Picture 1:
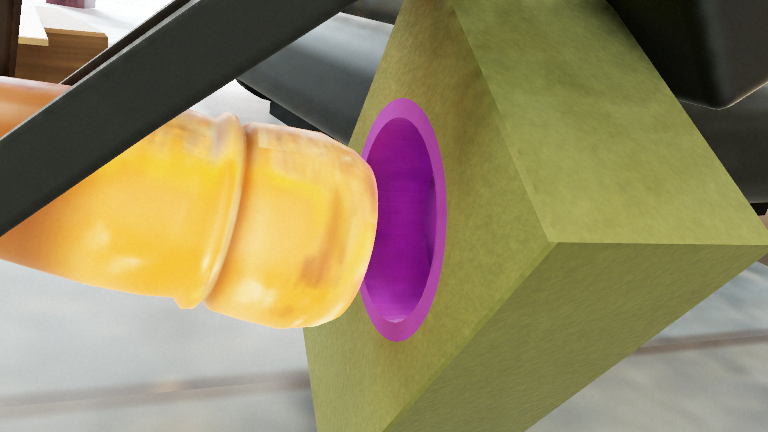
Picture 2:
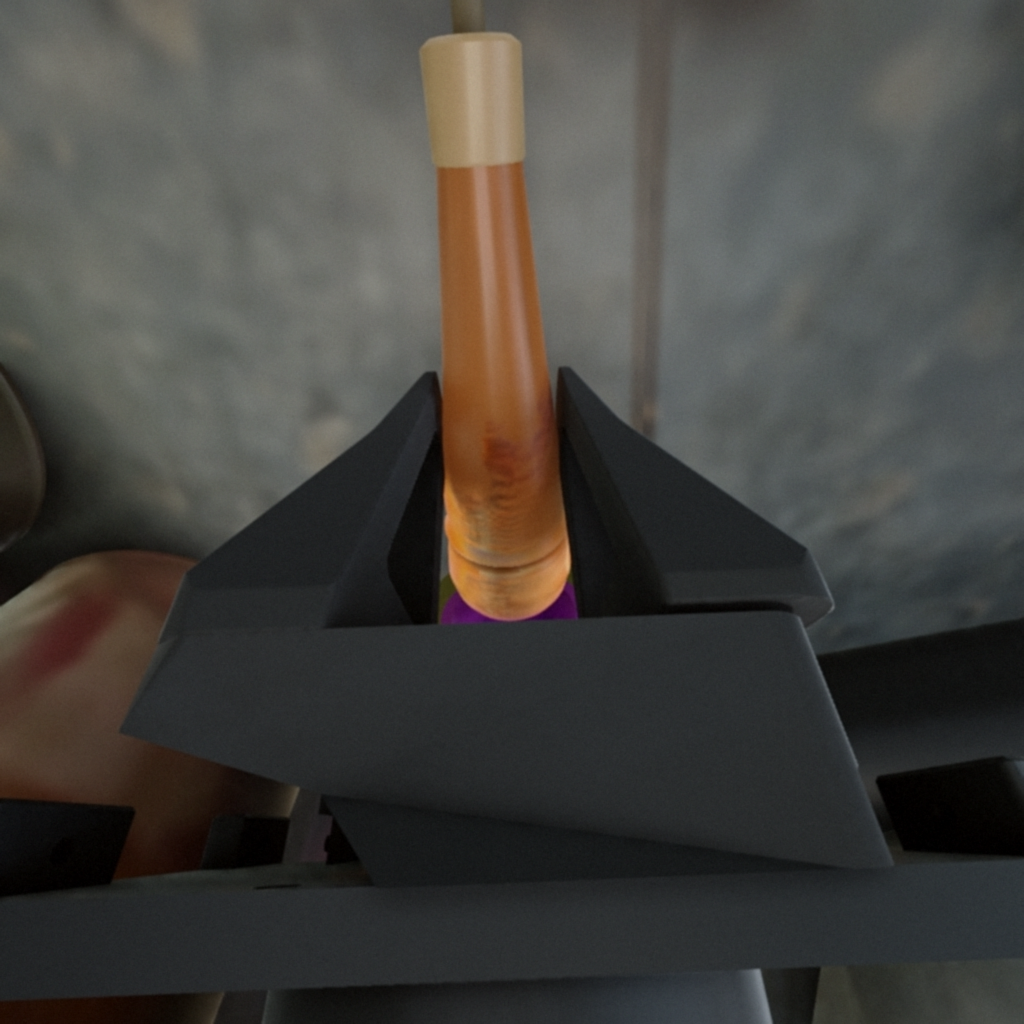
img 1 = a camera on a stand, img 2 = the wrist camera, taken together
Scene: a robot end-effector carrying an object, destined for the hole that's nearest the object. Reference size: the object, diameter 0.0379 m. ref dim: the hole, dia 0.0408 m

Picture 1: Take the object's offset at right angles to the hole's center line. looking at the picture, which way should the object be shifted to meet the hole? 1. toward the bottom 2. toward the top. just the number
2

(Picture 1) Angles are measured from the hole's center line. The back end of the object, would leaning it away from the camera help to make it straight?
Yes

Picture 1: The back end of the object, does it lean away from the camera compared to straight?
No

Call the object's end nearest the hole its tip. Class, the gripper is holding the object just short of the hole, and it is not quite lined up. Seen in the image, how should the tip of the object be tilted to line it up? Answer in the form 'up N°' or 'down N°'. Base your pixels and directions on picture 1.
up 11°

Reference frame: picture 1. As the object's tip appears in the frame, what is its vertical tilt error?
Tip tilted down

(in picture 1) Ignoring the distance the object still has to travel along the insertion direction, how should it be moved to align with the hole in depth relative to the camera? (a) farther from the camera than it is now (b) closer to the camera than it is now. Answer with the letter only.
b

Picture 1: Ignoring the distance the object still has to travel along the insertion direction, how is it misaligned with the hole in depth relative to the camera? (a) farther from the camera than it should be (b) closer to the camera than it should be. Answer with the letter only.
a
